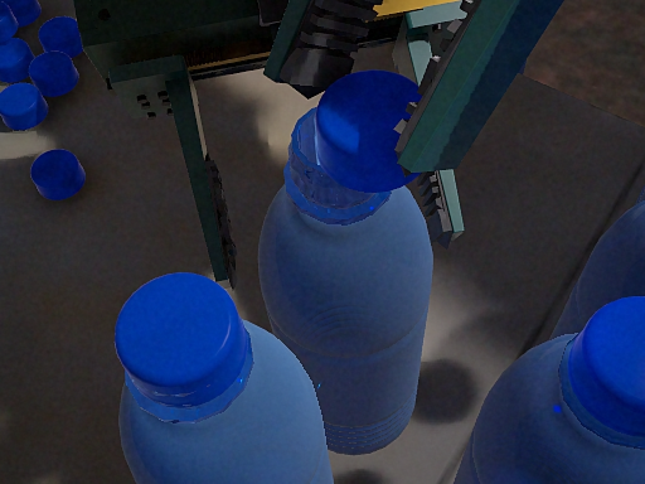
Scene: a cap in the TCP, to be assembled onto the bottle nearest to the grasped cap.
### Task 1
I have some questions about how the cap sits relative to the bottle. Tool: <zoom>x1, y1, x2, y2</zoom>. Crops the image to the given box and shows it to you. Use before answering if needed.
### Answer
<zoom>200, 0, 520, 320</zoom>
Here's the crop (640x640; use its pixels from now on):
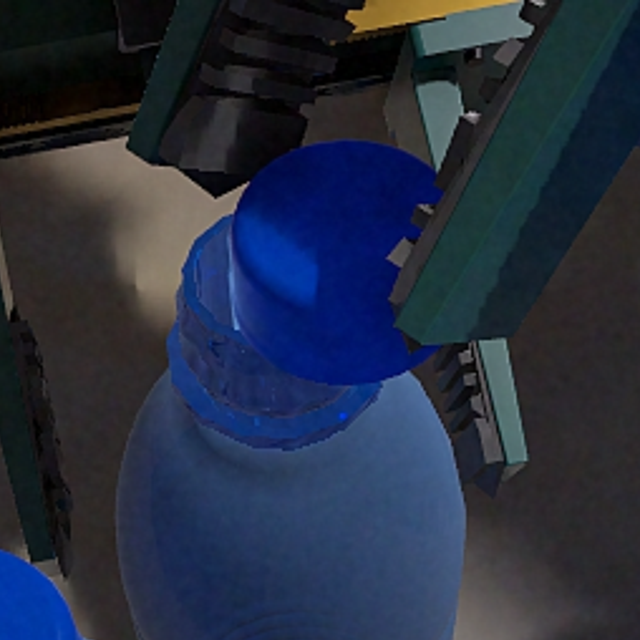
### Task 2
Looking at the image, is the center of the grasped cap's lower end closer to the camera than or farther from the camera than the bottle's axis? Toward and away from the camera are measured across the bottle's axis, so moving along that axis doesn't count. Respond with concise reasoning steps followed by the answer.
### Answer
Leading end at [346, 292], bottle at [273, 273]
Gap along the axis ≈ 1.9 mm
Pushed straight on, it lands at [346, 302]
Its miss has a component of 31.7 px closer to the camera
Scale that way ≈ 6.0 px/mm
Offset = 31.7 / 6.0 = 5.3 mm
Answer: Closer
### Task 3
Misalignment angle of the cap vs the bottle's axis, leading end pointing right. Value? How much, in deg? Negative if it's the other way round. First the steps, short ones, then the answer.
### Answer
Leading end at [346, 292]
10 mm back along its center line: [346, 239]
If it were straight, that would be at [346, 239]
The difference has a component of 0.2 px right
At about 8.24 px/mm, that's 0.2 / 8.24 = 0.0 mm
Its upper end leans asin(0.0 / 10) = 0° that way
Answer: 0
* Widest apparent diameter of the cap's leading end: 228 px
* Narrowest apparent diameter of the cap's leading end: 176 px
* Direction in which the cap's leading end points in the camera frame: [0.06, 0.53, 0.84]
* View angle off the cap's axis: 39°
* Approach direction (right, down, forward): [0.06, 0.53, 0.85]
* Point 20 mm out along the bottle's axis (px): [266, 163]
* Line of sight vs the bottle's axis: 40°
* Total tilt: 0°
